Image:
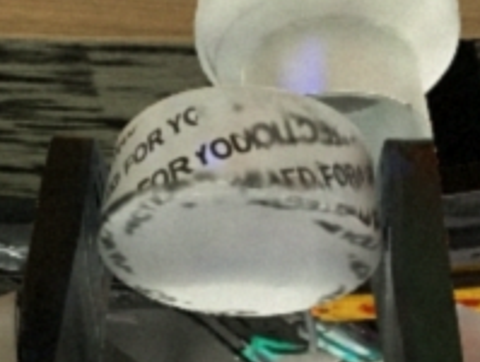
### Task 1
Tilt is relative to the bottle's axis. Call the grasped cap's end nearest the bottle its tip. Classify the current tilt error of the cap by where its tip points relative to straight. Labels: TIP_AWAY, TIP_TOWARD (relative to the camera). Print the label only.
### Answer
TIP_AWAY

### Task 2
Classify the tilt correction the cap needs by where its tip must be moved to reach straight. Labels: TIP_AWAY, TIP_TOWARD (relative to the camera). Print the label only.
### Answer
TIP_TOWARD

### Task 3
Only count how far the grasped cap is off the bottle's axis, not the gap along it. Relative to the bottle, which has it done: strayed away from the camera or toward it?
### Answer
toward

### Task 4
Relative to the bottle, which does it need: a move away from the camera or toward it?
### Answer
away

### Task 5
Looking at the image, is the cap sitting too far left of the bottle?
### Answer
Yes

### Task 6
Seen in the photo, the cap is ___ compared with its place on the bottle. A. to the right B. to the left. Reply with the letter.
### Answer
B

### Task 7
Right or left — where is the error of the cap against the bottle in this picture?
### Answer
Left
